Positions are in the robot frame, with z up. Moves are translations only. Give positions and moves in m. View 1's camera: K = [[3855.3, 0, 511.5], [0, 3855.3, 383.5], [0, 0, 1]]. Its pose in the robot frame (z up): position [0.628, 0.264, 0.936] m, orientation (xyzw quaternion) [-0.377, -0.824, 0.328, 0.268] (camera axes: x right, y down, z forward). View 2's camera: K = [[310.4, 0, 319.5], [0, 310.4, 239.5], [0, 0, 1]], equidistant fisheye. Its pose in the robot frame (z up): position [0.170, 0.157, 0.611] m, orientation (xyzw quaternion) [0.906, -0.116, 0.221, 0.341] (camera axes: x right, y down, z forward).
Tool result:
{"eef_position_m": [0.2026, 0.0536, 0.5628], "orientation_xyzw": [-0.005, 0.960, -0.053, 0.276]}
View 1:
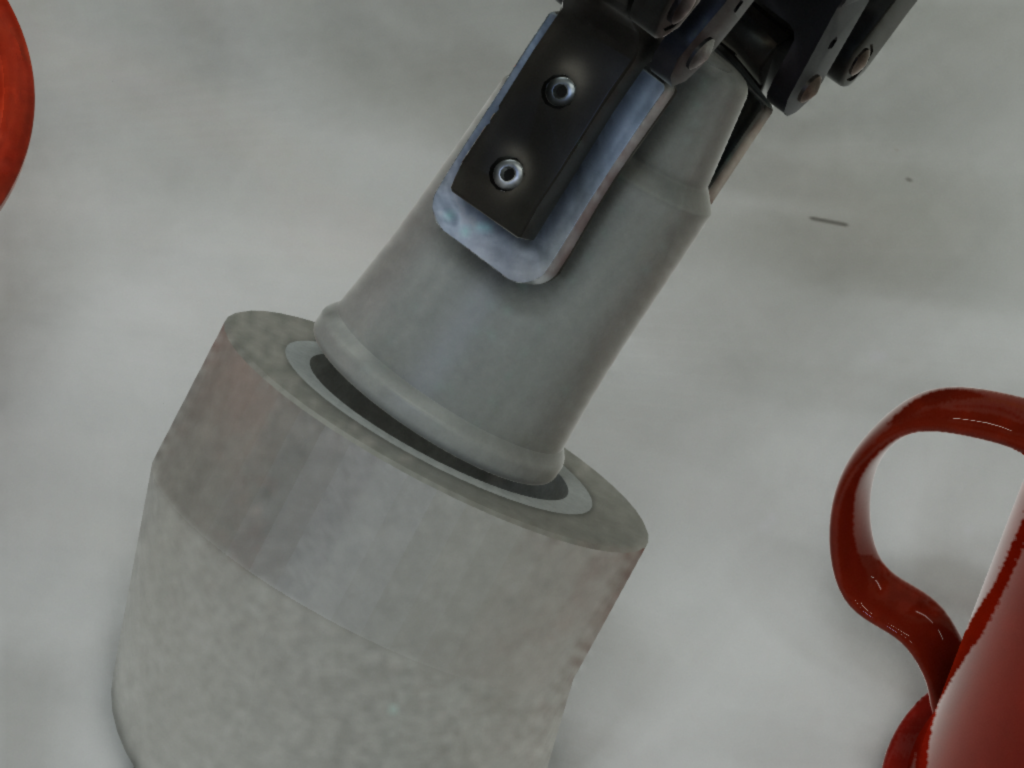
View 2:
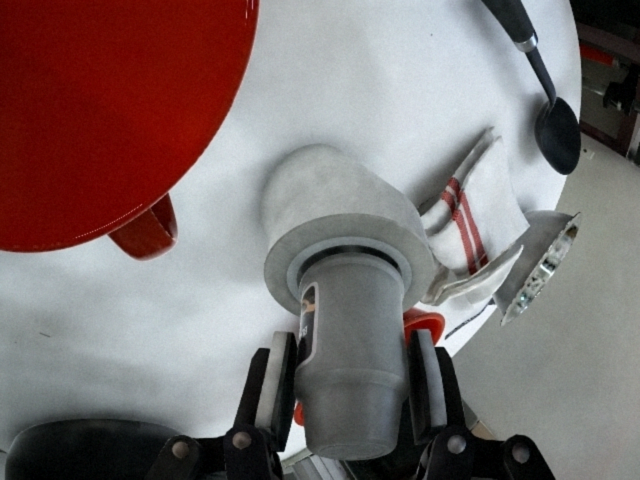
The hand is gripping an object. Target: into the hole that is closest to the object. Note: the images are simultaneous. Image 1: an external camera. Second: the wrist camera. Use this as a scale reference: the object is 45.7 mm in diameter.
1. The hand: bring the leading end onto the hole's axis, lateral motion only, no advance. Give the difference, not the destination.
[-0.0008, 0.0026, -0.0005]
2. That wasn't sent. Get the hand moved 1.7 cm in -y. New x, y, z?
[0.2026, 0.0366, 0.5628]
